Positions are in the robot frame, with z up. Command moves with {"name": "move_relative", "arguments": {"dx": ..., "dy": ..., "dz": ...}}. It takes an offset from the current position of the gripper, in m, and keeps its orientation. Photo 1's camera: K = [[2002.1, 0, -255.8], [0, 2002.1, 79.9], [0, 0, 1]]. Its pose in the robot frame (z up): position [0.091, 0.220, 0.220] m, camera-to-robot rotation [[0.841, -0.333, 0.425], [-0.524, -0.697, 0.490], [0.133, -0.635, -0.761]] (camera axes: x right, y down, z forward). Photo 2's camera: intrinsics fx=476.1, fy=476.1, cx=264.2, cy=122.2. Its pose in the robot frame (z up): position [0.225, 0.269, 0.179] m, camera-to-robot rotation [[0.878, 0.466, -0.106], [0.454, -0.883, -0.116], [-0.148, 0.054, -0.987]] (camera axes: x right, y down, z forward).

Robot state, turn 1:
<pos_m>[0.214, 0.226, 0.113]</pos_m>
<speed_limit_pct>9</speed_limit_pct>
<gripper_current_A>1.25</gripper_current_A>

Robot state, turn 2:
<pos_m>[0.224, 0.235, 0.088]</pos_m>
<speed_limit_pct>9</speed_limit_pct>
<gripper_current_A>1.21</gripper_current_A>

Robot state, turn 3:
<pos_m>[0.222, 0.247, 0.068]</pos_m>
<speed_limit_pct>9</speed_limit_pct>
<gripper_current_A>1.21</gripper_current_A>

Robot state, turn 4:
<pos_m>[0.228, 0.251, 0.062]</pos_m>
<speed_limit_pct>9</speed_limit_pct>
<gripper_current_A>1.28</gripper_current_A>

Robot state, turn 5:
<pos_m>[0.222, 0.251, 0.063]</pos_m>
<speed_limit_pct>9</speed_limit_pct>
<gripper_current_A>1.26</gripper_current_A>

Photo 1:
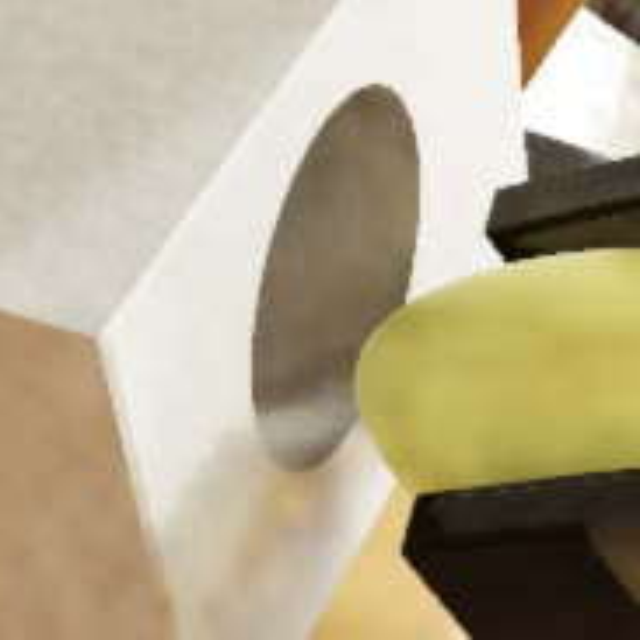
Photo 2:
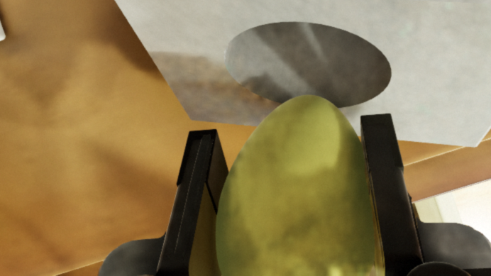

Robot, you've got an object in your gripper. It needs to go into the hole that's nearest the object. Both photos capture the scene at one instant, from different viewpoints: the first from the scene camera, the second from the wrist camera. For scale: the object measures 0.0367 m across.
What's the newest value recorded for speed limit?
9%
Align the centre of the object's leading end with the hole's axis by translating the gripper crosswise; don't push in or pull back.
{"name": "move_relative", "arguments": {"dx": -0.004, "dy": 0.005, "dz": 0.011}}
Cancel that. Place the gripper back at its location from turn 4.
{"name": "move_relative", "arguments": {"dx": 0.006, "dy": 0.000, "dz": -0.001}}
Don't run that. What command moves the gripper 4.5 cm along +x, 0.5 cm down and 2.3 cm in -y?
{"name": "move_relative", "arguments": {"dx": 0.045, "dy": -0.023, "dz": -0.005}}
